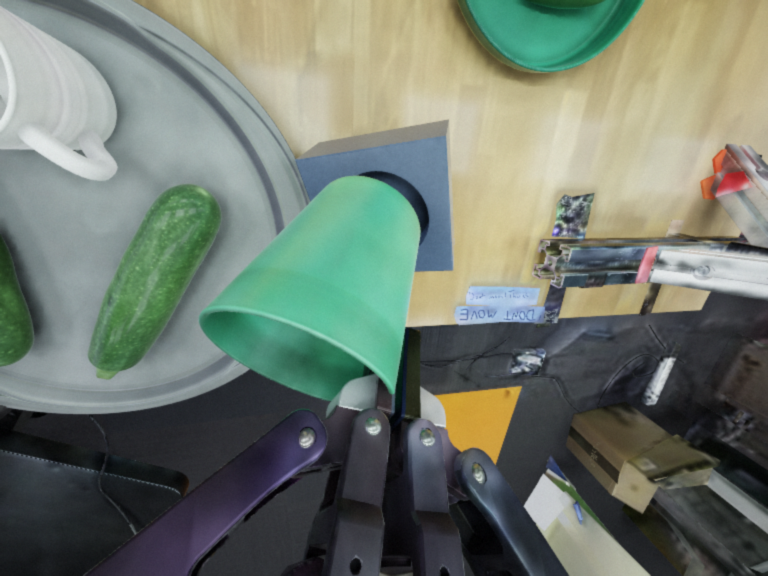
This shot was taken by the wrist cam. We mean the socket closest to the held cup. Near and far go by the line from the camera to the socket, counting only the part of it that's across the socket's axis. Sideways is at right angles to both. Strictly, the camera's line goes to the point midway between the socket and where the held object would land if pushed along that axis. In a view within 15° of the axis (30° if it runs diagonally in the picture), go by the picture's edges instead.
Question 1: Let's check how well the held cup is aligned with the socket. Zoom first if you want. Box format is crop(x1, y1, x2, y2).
crop(170, 30, 560, 420)
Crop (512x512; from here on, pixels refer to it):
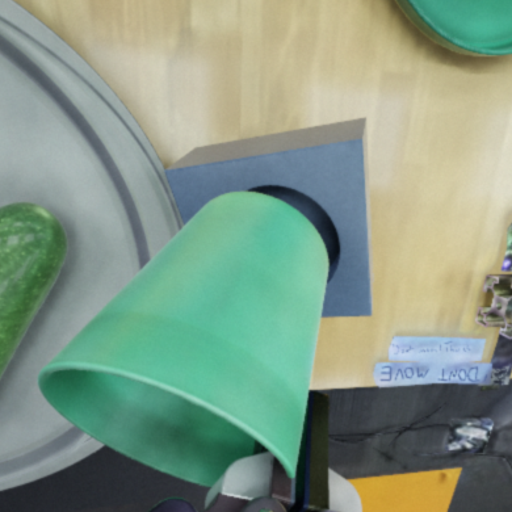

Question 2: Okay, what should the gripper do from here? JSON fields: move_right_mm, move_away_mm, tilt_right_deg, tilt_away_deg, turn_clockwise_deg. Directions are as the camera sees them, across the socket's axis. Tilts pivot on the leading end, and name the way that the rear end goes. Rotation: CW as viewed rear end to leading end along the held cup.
{"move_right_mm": 5.4, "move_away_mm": 11.8, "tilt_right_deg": 0, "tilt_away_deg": -12, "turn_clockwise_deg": 0}
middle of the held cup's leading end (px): [261, 253]
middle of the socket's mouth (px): [276, 250]
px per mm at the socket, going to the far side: 1.8
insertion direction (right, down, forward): [0.20, -0.65, 0.74]
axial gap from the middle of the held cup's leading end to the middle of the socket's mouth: 28 mm
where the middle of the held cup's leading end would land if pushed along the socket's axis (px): [275, 224]
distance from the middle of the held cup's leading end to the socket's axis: 13 mm
